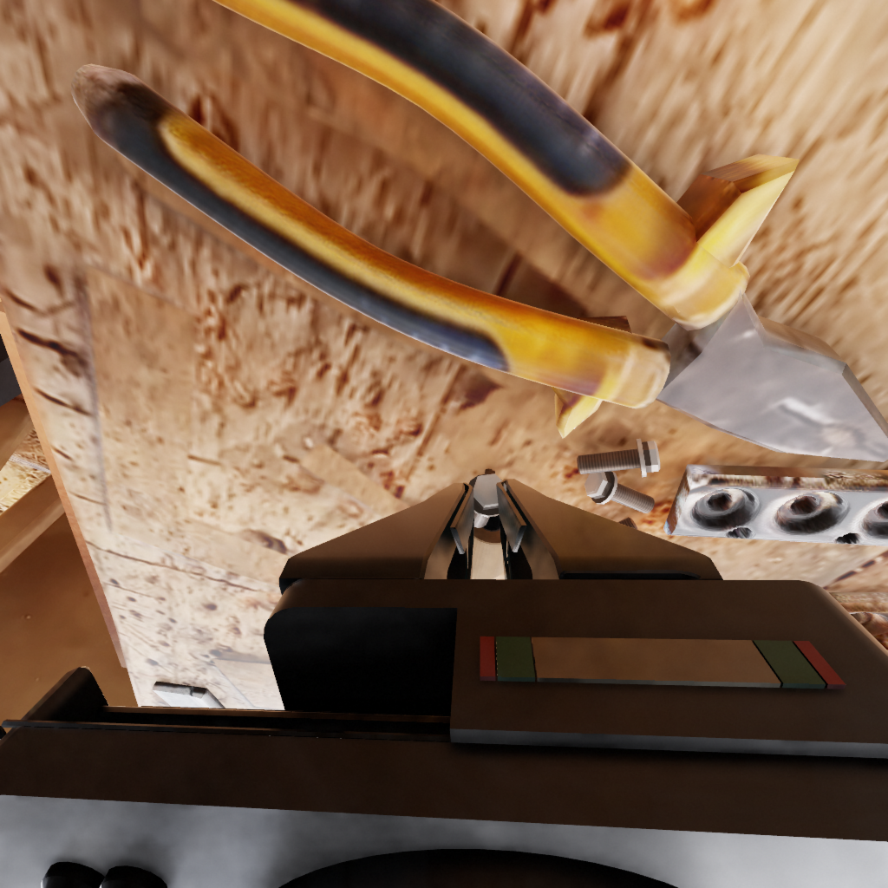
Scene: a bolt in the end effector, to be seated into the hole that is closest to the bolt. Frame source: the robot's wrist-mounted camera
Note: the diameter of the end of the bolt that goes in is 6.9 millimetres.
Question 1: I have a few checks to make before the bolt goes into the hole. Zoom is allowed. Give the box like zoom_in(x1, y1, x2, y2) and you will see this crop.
zoom_in(420, 410, 560, 550)
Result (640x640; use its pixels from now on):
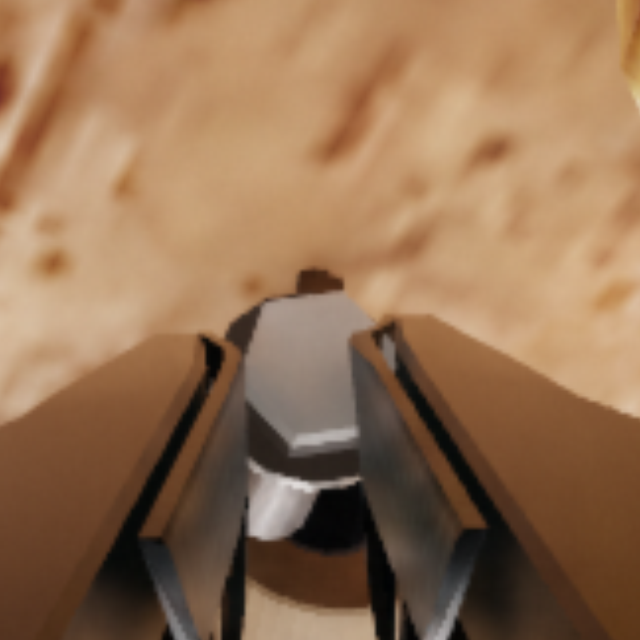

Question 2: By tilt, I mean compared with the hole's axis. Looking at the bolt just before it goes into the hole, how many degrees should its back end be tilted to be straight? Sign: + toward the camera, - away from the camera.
-20°

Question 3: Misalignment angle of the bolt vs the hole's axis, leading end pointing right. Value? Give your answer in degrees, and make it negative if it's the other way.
-4

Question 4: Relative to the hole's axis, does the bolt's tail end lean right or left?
Right

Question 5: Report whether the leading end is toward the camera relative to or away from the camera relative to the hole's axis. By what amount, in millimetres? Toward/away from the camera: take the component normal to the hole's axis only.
Toward, 3.1 mm

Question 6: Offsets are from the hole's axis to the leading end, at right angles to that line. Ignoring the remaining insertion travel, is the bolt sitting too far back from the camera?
No.

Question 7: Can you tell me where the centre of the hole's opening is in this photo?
[324, 506]

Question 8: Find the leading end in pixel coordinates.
[265, 497]

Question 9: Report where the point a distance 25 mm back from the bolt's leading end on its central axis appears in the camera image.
[318, 366]

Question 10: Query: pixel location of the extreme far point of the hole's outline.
[333, 466]

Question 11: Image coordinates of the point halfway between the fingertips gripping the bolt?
[309, 434]

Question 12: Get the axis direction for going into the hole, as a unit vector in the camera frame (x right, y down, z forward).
[-0.10, 0.75, 0.65]

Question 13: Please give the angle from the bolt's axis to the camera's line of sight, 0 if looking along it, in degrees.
21 deg

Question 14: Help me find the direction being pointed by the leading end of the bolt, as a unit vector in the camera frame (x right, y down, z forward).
[-0.07, 0.48, 0.88]

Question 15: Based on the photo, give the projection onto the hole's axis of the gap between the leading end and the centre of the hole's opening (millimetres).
2.9 mm

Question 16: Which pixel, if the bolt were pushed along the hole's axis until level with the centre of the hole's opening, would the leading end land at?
[259, 522]

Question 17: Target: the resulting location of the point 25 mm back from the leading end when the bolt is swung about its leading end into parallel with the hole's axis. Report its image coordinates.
[321, 253]
